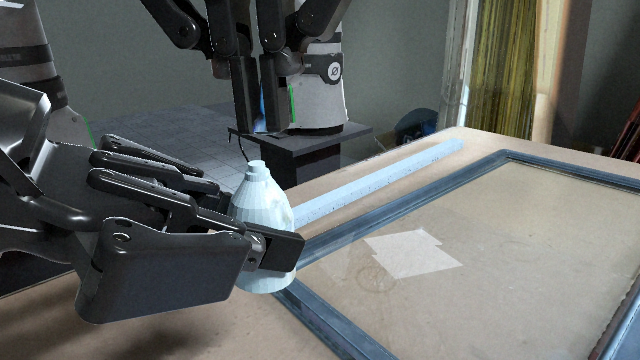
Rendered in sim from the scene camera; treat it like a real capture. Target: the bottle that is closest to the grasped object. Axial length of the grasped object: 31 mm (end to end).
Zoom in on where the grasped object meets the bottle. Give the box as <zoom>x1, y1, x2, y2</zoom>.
<zoom>220, 80, 320, 180</zoom>
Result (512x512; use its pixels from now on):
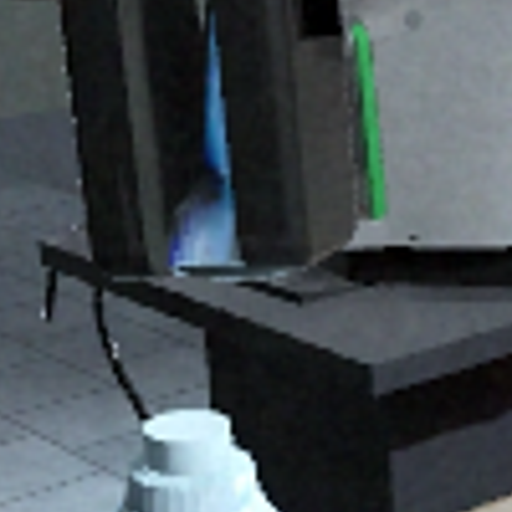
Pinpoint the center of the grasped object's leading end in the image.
(226, 271)
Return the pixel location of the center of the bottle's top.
(186, 425)
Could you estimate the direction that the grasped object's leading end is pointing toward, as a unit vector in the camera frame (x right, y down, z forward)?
[0.00, 1.00, -0.01]
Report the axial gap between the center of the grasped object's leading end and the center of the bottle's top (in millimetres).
15 mm
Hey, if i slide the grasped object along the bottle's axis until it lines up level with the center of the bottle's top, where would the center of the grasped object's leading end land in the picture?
(236, 407)
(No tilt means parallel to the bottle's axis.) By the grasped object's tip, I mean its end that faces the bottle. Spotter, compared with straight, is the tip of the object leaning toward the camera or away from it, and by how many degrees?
Toward the camera, 24.1°
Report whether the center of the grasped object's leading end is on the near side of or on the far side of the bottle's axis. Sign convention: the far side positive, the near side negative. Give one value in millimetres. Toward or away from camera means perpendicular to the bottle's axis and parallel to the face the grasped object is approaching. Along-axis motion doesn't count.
4
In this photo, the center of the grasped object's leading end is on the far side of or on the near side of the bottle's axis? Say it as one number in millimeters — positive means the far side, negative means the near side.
4
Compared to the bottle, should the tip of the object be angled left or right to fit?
Right.
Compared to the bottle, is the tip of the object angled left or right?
Left.
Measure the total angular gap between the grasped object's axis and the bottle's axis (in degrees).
24.5°
